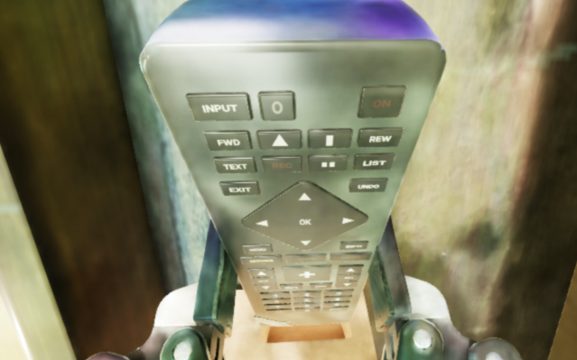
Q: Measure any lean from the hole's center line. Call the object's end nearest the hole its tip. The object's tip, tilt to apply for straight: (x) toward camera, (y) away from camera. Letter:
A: x
